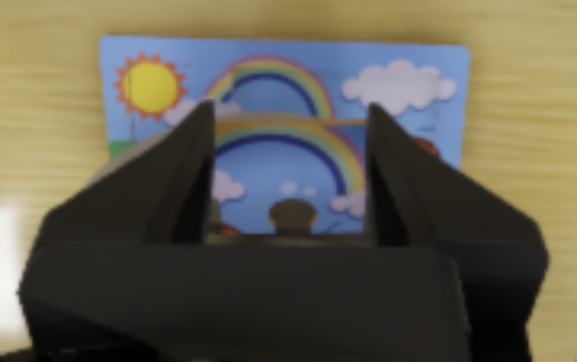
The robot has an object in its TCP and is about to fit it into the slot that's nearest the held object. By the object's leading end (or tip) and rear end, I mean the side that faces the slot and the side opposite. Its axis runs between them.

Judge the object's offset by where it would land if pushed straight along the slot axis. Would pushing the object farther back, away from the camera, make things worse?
No
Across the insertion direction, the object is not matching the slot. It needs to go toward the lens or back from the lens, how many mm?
Back from the lens, 2.6 mm.
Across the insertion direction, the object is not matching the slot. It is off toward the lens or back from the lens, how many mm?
Toward the lens, 2.6 mm.
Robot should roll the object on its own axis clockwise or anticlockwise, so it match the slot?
clockwise
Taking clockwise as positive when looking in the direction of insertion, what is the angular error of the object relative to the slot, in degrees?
-6°
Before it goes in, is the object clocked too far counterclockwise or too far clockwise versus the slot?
counterclockwise
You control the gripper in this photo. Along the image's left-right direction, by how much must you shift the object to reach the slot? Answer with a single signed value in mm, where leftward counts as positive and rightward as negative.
+11.9 mm
